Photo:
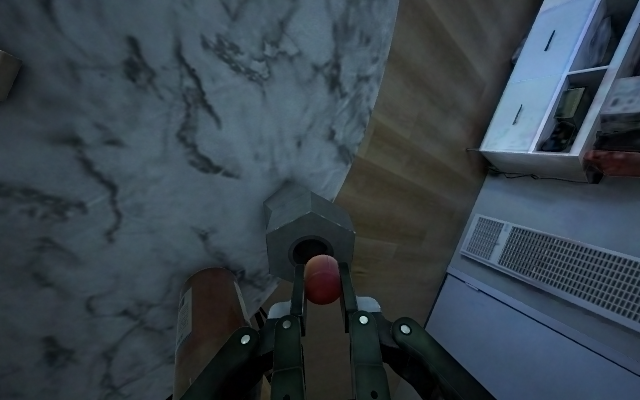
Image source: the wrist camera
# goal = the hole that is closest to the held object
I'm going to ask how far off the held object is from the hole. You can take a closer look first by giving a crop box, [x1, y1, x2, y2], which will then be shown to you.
[270, 220, 370, 320]
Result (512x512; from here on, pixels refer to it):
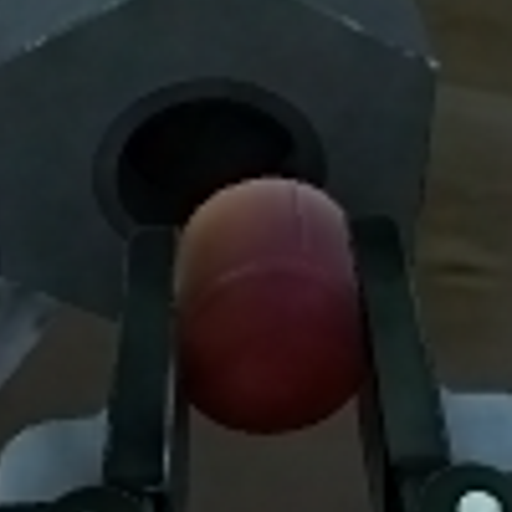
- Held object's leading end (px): [266, 258]
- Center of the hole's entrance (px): [209, 176]
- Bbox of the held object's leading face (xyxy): [175, 177, 357, 335]
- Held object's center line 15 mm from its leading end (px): [274, 331]
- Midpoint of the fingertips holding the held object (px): [267, 267]
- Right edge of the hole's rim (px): [303, 169]
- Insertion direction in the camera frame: [-0.06, -0.42, 0.90]
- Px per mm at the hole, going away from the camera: 5.3
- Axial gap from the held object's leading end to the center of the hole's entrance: 1.87 cm
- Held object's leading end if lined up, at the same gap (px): [212, 266]
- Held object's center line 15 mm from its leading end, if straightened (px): [275, 345]
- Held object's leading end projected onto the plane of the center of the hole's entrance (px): [258, 170]

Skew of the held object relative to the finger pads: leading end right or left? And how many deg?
Left, 1°

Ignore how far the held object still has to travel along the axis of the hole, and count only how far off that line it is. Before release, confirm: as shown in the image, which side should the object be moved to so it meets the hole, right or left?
Left

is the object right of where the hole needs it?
yes

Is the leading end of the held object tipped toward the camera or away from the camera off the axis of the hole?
Away

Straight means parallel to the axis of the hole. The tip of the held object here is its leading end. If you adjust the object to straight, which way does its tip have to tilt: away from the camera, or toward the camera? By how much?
Toward the camera, 9 degrees

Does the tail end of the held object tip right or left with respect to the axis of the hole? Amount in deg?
0°
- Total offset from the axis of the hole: 0.74 cm
